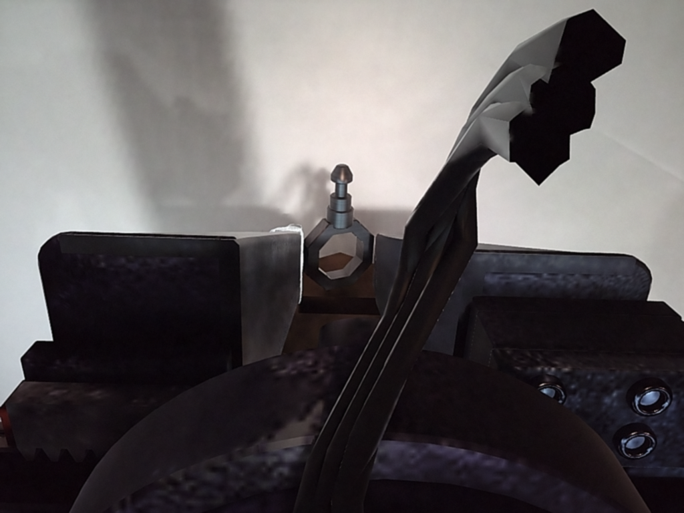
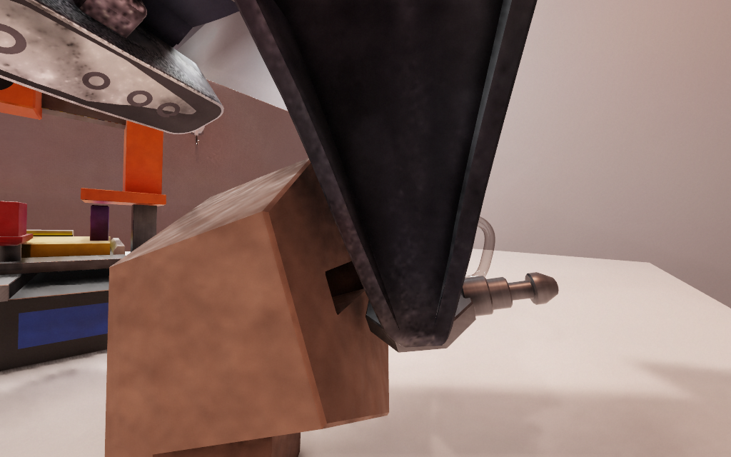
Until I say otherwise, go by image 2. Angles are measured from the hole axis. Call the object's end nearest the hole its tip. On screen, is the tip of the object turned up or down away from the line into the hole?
up
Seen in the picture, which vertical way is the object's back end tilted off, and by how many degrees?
Down, 6°
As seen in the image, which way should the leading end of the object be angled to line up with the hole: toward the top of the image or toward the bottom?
bottom
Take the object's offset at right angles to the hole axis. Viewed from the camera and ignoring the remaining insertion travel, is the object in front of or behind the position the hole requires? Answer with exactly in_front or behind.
behind
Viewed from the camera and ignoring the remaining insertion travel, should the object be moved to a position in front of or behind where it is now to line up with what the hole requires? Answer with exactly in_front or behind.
in_front
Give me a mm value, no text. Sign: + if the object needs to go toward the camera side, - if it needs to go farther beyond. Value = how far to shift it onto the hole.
2.4
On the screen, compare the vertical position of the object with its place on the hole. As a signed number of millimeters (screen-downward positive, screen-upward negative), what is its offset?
+7.0 mm
